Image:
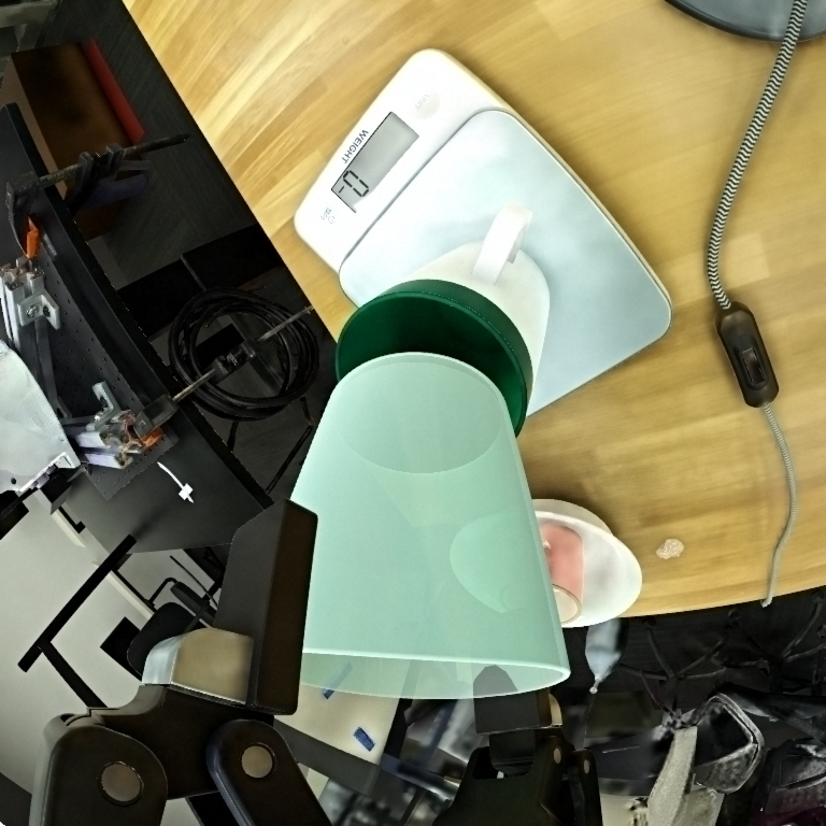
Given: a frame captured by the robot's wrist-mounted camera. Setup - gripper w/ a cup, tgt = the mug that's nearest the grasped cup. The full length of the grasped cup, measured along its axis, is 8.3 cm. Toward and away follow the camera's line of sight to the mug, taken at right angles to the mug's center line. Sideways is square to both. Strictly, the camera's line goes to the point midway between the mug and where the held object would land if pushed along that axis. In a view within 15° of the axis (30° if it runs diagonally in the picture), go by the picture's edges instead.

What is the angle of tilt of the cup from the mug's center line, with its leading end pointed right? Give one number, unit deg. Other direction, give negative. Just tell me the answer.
-23
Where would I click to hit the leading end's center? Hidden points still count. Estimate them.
[417, 419]
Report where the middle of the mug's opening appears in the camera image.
[423, 391]
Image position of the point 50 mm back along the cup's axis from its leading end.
[410, 561]
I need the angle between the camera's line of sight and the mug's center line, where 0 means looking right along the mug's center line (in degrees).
40 degrees
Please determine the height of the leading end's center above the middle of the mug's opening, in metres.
0.0155 m
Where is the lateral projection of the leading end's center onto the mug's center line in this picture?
[406, 415]
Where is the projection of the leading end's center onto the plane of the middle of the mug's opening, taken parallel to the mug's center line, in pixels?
[434, 394]
